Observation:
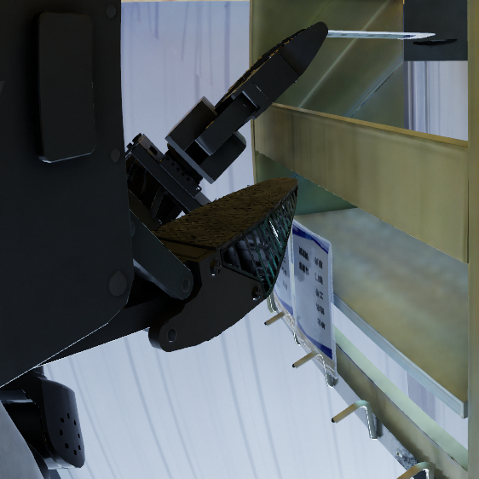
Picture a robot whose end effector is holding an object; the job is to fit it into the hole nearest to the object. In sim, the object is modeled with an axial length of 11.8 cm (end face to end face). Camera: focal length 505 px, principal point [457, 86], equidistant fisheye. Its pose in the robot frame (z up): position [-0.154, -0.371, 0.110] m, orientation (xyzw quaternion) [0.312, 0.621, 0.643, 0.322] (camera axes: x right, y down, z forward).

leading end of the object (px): [420, 36]
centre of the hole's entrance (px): [433, 42]
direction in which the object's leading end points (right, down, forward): [0.89, -0.01, 0.46]
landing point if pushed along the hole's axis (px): [425, 37]
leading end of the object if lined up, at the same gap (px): [428, 42]
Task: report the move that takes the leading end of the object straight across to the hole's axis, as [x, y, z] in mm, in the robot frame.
[-14.7, 0.0, 6.4]
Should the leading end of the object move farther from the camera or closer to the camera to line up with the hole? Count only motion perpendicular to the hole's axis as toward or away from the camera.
closer
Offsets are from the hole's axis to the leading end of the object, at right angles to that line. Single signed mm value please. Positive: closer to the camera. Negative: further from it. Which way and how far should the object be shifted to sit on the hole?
15.1
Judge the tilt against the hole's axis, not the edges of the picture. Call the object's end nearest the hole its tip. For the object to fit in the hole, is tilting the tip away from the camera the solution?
Yes
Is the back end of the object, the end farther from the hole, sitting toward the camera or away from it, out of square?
Away from it
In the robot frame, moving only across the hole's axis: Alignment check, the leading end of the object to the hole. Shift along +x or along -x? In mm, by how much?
14.7 mm -x
